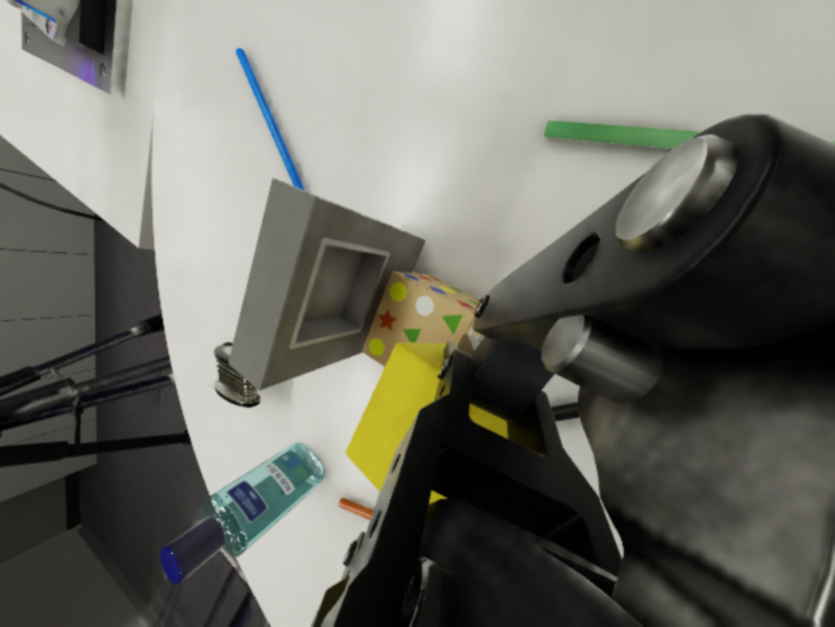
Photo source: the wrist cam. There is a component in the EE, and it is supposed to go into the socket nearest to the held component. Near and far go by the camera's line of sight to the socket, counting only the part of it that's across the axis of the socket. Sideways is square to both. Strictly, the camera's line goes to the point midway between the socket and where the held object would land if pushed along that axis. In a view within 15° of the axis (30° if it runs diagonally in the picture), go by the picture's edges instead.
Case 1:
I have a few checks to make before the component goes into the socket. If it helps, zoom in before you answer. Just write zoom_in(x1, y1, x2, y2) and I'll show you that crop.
zoom_in(150, 150, 540, 540)
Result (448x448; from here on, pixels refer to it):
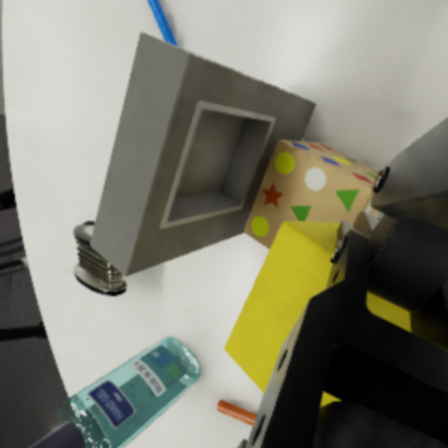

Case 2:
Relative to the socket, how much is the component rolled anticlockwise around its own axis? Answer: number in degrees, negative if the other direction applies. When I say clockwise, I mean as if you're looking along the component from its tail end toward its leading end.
-7

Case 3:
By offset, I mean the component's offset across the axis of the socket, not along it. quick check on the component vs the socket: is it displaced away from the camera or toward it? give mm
toward the camera, 3 mm

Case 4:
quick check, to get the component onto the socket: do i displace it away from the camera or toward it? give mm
away from the camera, 3 mm

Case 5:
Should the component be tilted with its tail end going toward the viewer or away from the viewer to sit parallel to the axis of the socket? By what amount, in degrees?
10° away

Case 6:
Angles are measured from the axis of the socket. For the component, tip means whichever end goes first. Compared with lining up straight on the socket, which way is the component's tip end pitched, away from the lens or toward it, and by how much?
Away from the lens, 10°

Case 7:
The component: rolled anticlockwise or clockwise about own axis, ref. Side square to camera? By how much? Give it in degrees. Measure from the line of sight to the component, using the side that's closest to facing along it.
25° anticlockwise
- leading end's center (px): (292, 275)
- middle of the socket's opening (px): (224, 166)
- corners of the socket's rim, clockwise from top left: (201, 108), (271, 122), (240, 205), (166, 222)
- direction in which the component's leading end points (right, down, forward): [-0.76, -0.43, 0.49]

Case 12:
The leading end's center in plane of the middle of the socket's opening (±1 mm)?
no
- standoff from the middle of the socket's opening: 56 mm
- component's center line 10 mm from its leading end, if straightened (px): (313, 290)
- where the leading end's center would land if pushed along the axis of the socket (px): (192, 207)
